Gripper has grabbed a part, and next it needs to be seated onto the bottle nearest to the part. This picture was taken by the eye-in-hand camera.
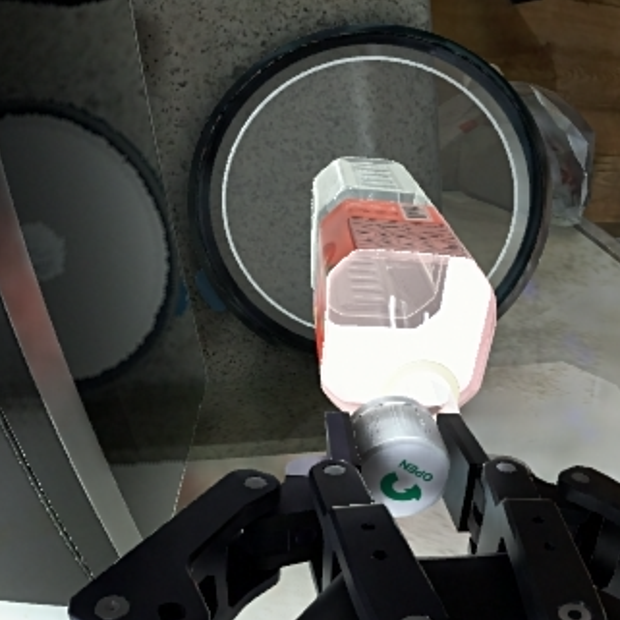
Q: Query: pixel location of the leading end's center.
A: (388, 437)

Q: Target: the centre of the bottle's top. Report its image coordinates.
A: (430, 430)

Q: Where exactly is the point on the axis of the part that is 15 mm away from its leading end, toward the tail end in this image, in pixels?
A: (395, 464)

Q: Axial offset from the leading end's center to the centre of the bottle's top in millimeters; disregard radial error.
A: 16.3 mm

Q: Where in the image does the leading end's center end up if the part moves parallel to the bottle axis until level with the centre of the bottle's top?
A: (383, 407)

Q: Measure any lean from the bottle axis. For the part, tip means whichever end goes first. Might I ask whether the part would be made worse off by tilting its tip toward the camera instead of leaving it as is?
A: No

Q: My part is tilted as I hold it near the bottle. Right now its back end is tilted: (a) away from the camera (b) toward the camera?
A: b

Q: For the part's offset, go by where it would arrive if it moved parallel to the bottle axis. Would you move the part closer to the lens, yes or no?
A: No

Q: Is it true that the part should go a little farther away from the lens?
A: Yes

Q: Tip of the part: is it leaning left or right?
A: Left.

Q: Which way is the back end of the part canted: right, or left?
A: It's canted right.
